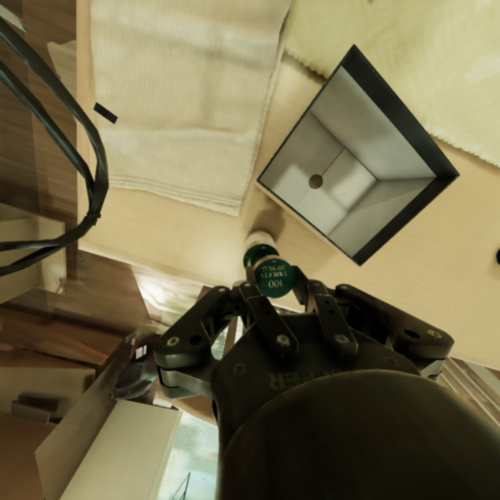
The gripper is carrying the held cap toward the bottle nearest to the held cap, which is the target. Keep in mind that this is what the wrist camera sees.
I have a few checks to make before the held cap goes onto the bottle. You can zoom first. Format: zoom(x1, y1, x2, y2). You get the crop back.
zoom(220, 210, 320, 310)
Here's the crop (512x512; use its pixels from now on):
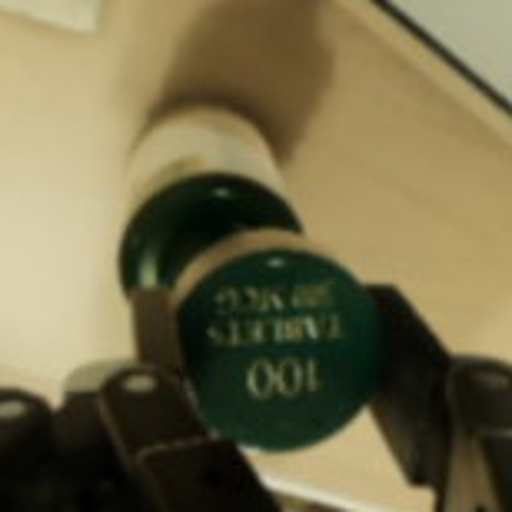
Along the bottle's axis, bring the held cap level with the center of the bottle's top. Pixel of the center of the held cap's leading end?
(247, 258)
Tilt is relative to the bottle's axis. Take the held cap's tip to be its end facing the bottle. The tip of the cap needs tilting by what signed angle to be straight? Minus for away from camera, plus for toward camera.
+5.6°
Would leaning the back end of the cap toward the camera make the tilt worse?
Yes
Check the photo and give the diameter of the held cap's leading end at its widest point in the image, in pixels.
201 px
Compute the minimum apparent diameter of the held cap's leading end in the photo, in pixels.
186 px
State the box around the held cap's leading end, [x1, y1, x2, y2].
[165, 229, 364, 416]
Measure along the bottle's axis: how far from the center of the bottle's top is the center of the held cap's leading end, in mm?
32.2 mm
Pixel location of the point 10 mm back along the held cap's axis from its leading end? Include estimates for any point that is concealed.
(272, 346)
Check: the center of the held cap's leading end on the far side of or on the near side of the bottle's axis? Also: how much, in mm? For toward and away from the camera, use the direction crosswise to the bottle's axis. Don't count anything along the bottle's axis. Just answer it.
near side, 11.3 mm
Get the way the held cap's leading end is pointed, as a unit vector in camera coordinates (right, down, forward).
[-0.02, -0.25, 0.97]
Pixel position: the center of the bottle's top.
(220, 308)
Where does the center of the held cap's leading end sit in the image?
(264, 325)
